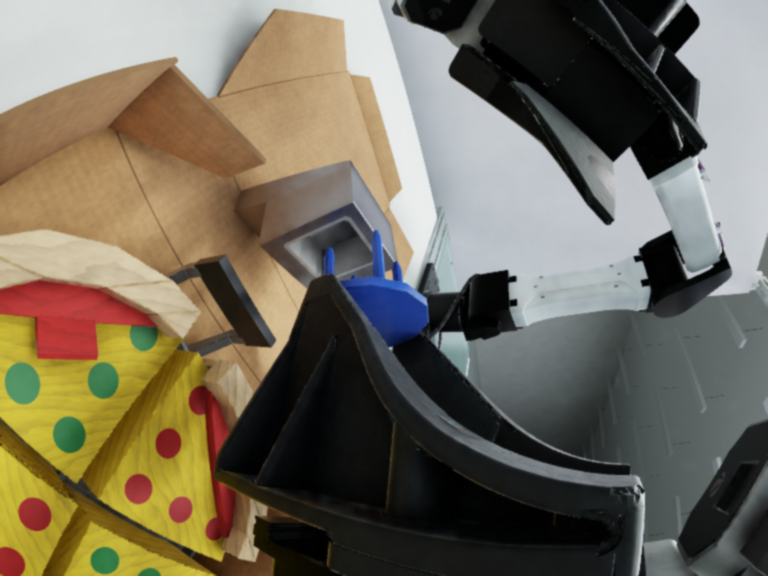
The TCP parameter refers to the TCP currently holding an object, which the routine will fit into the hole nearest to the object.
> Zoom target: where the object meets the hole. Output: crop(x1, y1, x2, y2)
crop(210, 120, 450, 360)
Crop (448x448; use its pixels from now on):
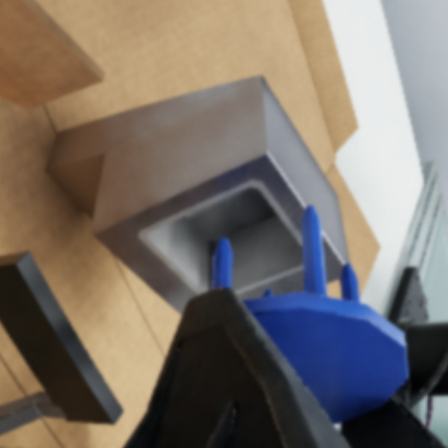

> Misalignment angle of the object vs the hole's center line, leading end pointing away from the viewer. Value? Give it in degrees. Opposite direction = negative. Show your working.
If it were straight, the object would be seen about 49° from end-on
It's seen about 48° from end-on
Its back end leans 49 - 48 = 1° toward the viewer, so its leading end points away from the viewer
=> +1

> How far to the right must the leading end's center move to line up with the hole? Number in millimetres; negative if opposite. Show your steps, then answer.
Leading end at (287, 252), hole at (230, 248)
Gap along the axis ≈ 5.0 mm
Pushed straight in, it lands at (285, 238)
Its miss has a component of 55.7 px to the right
Scale that way ≈ 3.75 px/mm
Offset = 55.7 / 3.75 = 14.9 mm
=> -14.9

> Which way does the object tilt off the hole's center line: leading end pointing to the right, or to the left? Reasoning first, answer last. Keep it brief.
Leading end at (287, 252)
30 mm back along its center line: (290, 349)
If it were straight, that would be at (297, 349)
The difference has a component of 6.5 px to the left
At about 4.31 px/mm, that's 6.5 / 4.31 = 1.5 mm
Its back end leans asin(1.5 / 30) = 3° that way, so its leading end points to the right
=> right

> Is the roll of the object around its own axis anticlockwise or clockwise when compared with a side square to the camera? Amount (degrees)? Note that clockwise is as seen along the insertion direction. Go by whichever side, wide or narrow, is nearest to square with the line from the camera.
anticlockwise, 25 degrees

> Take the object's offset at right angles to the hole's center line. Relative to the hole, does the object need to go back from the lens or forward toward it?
Back from the lens, 2.3 mm.
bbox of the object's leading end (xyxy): [216, 202, 353, 295]
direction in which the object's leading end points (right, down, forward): [-0.06, -0.81, 0.59]
